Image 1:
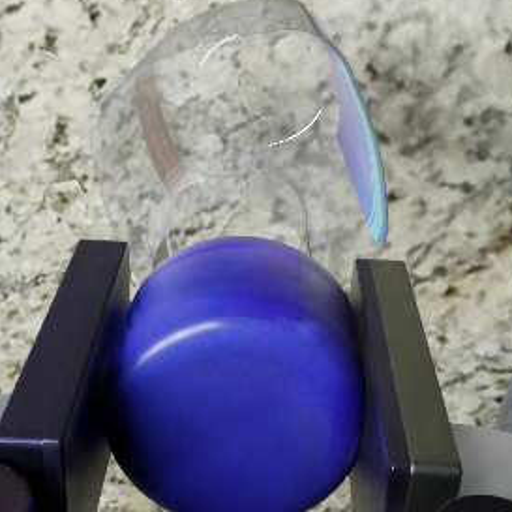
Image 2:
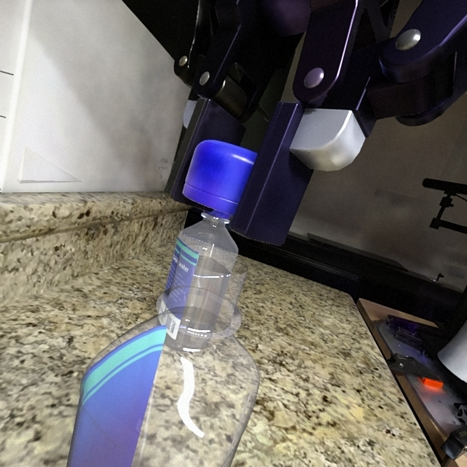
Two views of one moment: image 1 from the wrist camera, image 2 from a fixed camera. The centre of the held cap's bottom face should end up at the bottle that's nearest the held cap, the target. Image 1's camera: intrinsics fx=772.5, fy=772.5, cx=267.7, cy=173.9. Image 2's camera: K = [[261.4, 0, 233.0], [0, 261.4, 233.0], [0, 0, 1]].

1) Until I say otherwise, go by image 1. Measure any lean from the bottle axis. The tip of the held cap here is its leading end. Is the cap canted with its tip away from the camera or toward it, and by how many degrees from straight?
Tip toward the camera, 2°

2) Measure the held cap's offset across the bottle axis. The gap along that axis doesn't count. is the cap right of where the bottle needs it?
yes

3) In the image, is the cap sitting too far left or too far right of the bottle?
Right
